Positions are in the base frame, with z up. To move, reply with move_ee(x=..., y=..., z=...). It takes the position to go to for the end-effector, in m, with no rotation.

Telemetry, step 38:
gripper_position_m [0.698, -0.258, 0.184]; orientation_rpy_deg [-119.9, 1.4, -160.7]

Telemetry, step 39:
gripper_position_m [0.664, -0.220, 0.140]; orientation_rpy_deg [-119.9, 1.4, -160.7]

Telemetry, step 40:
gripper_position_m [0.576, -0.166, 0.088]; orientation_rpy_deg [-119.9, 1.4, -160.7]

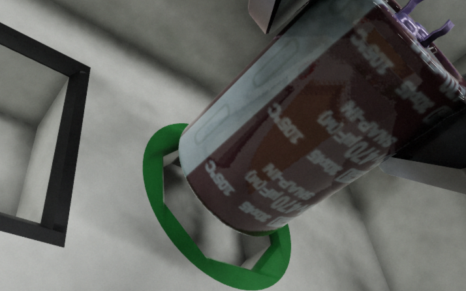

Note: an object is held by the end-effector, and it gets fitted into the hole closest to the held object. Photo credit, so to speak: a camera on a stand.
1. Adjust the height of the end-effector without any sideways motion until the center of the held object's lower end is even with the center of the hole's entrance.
move_ee(x=0.576, y=-0.166, z=0.083)
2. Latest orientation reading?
[-119.9, 1.4, -160.7]
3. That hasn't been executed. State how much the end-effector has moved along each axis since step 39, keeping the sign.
[-0.088, 0.054, -0.052]
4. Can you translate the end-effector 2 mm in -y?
move_ee(x=0.576, y=-0.168, z=0.088)
